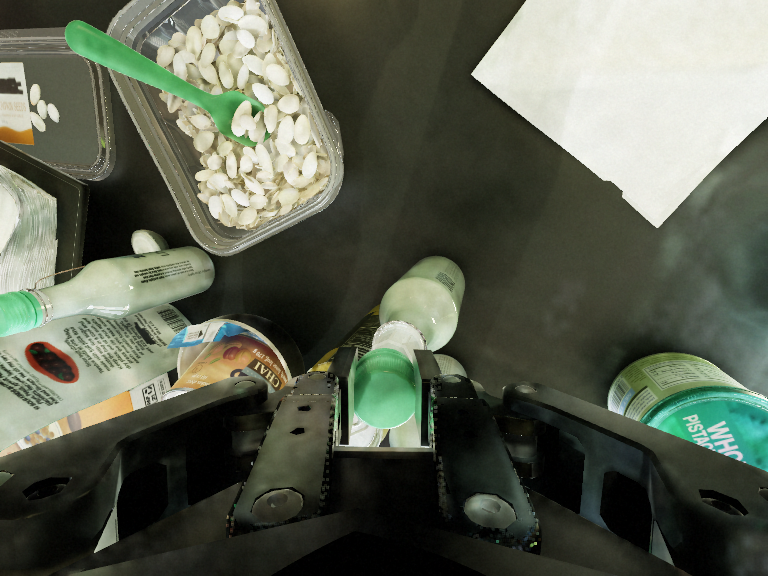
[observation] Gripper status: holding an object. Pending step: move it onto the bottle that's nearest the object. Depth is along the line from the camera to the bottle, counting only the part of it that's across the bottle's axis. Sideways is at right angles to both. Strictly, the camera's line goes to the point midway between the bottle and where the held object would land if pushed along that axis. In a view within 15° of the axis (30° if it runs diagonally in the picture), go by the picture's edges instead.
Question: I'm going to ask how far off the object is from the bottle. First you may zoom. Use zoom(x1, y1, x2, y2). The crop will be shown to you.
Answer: zoom(310, 300, 420, 410)
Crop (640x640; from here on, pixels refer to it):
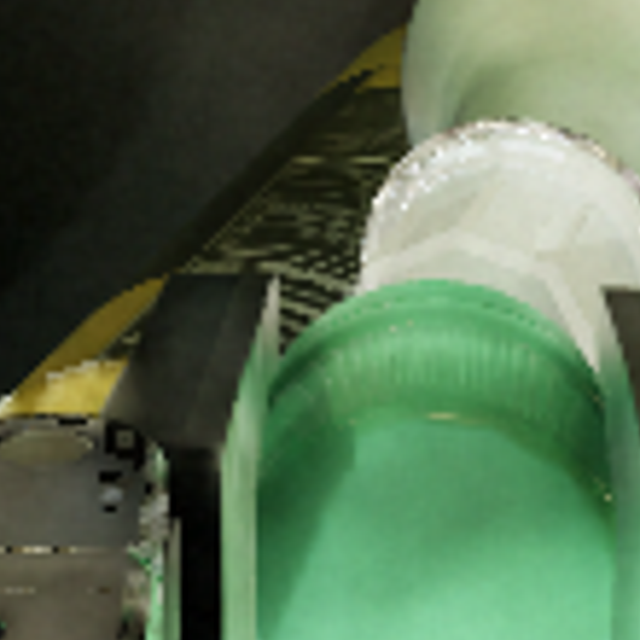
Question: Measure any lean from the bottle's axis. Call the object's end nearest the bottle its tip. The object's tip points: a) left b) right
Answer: a
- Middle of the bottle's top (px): [469, 362]
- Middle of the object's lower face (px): [435, 441]
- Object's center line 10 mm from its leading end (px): [433, 516]
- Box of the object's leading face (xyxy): [257, 277, 613, 598]
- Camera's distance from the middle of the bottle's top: 16.0 cm
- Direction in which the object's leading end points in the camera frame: [0.01, -0.26, 0.97]
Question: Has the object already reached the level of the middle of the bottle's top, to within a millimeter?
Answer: No
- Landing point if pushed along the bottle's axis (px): [468, 382]
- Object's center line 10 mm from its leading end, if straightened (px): [395, 510]
